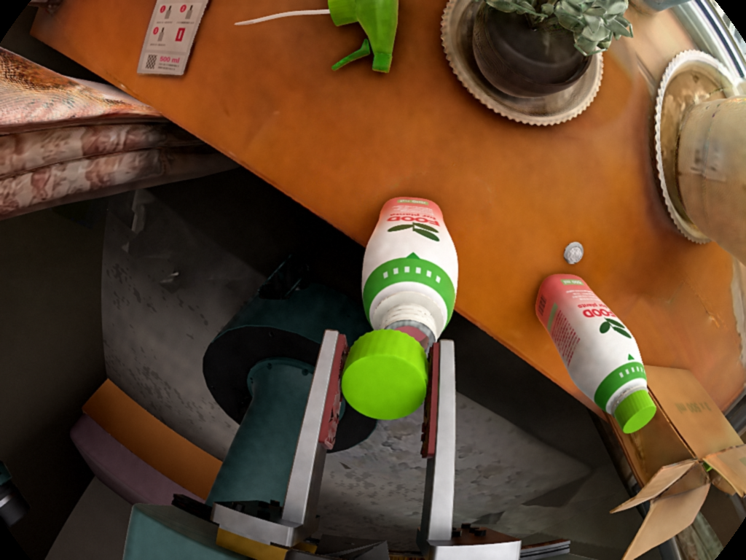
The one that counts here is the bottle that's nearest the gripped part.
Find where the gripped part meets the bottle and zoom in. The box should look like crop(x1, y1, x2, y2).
crop(340, 290, 510, 460)
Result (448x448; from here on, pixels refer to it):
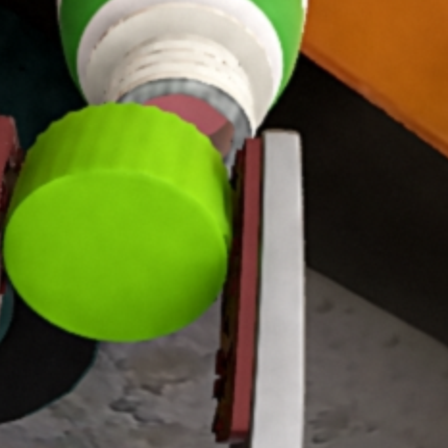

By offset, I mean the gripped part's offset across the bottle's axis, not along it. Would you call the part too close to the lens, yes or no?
Yes

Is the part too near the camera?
Yes

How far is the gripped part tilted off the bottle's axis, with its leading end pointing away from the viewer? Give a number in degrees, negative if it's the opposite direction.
8

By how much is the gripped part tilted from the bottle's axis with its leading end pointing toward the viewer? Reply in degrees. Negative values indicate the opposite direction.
-8
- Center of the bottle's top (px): (176, 140)
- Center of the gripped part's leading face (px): (124, 195)
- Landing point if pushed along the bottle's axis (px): (133, 125)
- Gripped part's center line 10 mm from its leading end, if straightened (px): (118, 243)
